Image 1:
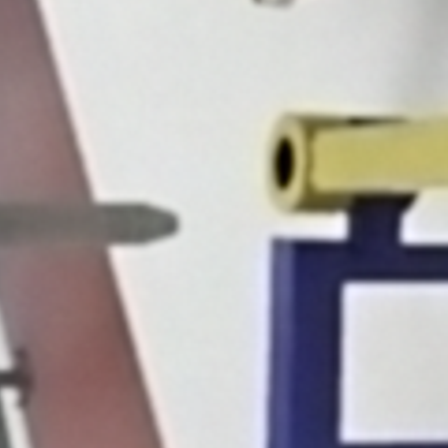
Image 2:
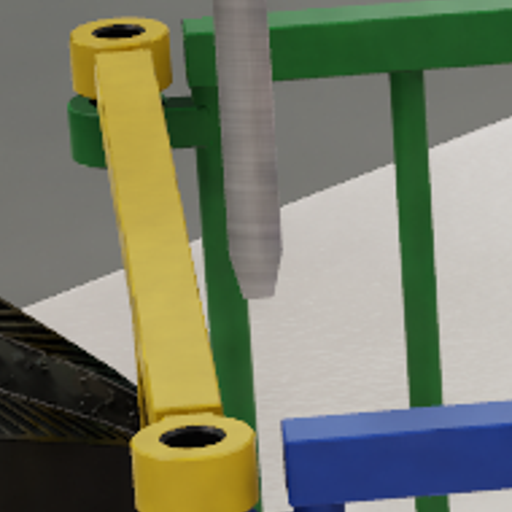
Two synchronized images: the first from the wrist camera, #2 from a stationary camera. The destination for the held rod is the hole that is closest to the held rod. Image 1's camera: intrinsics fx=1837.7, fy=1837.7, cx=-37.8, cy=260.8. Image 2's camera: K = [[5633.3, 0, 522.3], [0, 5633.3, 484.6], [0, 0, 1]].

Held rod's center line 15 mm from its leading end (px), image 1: (77, 224)
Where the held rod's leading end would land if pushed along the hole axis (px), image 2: (268, 430)
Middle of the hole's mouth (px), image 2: (192, 436)
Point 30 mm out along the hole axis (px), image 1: (75, 158)
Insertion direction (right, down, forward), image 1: [0.97, 0.01, 0.25]
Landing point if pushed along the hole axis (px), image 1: (282, 225)
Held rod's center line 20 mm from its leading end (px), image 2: (247, 118)
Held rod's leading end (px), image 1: (173, 223)
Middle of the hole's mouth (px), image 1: (283, 163)
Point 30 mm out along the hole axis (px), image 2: (173, 182)

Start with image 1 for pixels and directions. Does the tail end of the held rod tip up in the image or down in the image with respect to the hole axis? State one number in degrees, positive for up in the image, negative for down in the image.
-0.6

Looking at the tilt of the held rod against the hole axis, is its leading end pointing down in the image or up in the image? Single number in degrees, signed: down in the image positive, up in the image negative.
-0.6
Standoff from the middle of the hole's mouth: 15.9 mm

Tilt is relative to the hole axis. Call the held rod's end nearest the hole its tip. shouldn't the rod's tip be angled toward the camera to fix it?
yes

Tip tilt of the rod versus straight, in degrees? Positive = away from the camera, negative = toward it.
+12.0°
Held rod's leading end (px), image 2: (258, 296)
